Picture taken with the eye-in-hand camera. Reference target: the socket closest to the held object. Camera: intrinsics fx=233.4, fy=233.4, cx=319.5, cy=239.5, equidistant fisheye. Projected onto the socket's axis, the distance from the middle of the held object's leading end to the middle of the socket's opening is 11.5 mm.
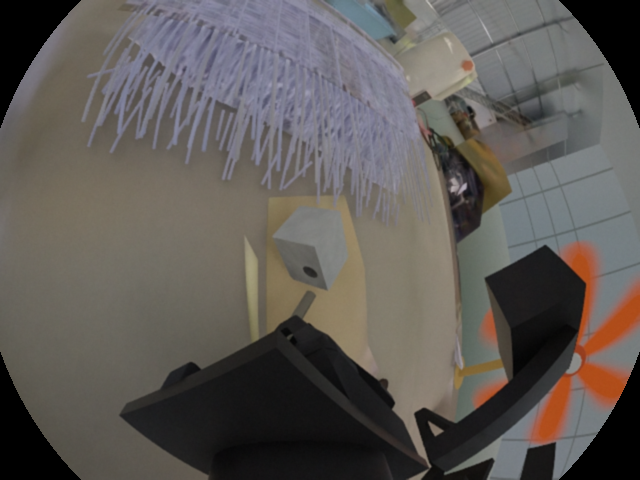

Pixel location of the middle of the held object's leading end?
(311, 293)
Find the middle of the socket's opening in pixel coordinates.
(310, 272)
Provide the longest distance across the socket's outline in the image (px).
14
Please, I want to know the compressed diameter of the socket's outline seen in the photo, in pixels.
7
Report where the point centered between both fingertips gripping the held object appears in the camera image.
(295, 324)
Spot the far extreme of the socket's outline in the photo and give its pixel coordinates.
(308, 275)
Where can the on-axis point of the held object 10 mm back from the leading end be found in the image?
(304, 304)
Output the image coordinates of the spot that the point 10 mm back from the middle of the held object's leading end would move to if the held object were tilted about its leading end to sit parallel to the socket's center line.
(304, 304)
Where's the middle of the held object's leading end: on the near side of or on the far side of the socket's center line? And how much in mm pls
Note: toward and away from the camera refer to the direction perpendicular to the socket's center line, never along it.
5.9 mm to the far side
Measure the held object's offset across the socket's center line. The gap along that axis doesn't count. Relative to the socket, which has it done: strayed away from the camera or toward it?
away
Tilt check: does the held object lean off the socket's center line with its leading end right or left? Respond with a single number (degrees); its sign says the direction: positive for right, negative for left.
-1
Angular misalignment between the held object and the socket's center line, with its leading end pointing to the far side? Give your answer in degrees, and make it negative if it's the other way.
5
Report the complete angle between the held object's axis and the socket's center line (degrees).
5
